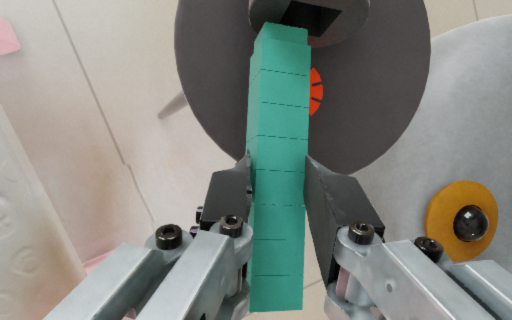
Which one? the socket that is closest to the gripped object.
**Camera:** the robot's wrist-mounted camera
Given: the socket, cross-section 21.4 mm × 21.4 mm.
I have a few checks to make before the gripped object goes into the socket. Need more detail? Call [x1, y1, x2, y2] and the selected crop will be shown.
[150, 0, 430, 280]
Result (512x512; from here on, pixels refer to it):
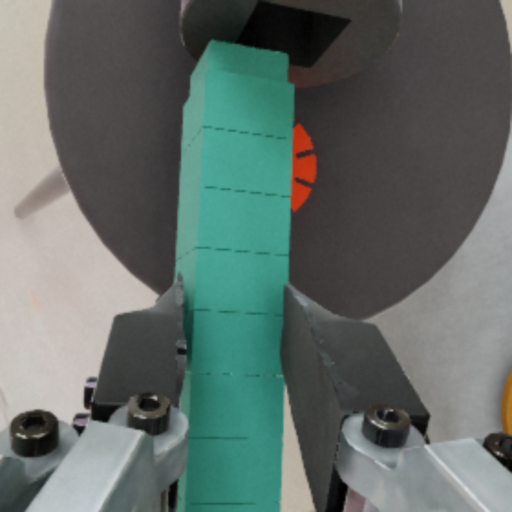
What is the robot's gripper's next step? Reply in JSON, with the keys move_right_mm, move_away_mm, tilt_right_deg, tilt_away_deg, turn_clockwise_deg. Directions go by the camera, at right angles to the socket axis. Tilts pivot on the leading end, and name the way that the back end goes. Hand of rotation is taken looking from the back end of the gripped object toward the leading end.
{"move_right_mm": 11.3, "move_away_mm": -3.6, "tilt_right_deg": 0, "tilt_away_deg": -2, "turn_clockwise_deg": -2}
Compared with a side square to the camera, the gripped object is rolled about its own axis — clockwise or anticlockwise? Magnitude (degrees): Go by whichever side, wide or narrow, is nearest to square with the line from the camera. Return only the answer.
Clockwise, 17.6°
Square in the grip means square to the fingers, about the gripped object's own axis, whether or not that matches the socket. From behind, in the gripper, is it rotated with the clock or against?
with
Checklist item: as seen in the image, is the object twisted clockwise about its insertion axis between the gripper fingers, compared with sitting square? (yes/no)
Yes
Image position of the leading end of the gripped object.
(237, 65)
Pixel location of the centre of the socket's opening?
(287, 37)
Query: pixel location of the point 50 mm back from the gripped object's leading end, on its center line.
(228, 273)
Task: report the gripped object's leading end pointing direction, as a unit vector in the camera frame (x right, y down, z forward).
[0.05, -0.99, 0.10]
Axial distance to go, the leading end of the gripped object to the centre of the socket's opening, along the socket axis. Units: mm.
4.9 mm
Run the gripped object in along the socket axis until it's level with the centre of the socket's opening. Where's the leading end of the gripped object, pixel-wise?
(238, 46)
